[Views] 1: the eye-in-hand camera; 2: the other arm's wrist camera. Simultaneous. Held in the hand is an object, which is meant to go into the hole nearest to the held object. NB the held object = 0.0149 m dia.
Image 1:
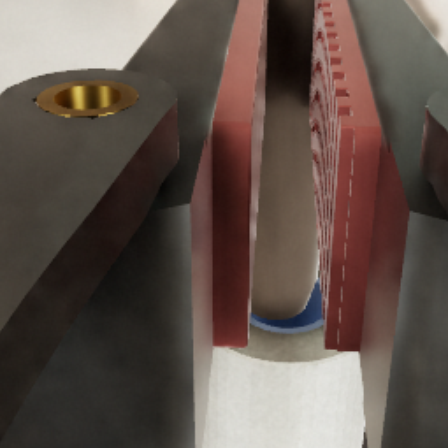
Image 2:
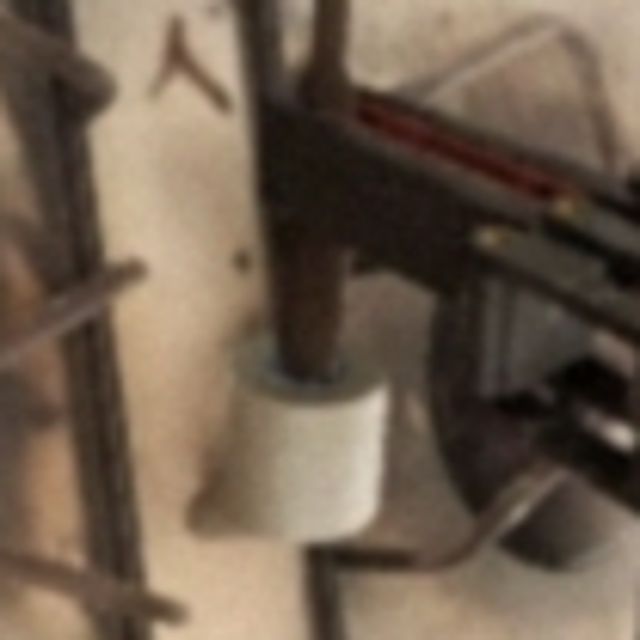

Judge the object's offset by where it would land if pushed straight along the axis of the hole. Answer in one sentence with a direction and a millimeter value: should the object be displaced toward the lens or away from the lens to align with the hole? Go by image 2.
It should be displaced 2.6 mm away from the lens.
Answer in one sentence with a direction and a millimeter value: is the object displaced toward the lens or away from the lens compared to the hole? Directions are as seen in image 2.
It is displaced 2.6 mm toward the lens.
